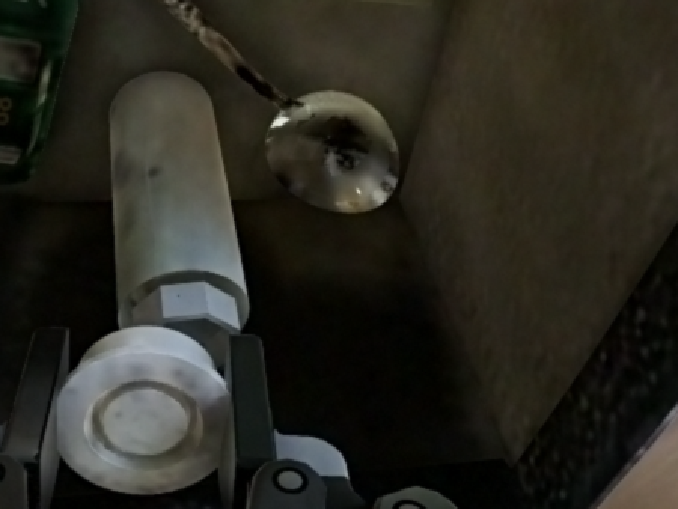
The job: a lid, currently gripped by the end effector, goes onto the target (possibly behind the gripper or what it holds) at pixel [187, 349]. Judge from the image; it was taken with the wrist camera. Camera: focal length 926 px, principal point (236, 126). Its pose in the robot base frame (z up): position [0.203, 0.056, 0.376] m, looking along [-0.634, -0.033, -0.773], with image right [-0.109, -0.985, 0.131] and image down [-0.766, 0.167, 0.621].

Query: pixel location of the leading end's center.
(147, 382)
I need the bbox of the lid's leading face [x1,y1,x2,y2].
[75, 325, 217, 436]
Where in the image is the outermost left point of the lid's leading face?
(76, 387)
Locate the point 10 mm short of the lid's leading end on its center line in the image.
(145, 418)
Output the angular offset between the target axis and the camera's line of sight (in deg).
52.3°
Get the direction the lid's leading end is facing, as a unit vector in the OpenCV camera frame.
[-0.04, -0.43, 0.90]
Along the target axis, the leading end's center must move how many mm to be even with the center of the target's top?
6.0 mm
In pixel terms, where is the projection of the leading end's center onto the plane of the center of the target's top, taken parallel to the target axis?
(145, 358)
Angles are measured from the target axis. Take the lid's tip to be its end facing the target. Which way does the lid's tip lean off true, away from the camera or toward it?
Away
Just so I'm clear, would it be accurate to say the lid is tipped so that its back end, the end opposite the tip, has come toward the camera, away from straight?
Yes
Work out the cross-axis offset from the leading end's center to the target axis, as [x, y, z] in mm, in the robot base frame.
[0.3, -8.8, 0.0]
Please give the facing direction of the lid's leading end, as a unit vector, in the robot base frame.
[-0.24, -0.06, -0.97]
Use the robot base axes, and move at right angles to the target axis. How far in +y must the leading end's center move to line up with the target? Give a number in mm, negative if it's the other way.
-8.8
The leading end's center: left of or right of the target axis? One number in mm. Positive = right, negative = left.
-8.7
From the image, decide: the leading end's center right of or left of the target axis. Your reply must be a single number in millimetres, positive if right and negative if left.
-8.7
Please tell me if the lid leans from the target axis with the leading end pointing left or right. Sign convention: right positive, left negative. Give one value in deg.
+4.7
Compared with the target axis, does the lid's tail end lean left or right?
Left
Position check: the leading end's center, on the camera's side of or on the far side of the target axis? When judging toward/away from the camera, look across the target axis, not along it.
Far side
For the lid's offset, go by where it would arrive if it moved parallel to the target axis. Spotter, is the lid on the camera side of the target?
No
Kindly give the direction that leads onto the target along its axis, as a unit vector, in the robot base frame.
[0.00, 0.00, -1.00]
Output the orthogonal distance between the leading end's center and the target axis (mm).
8.8 mm
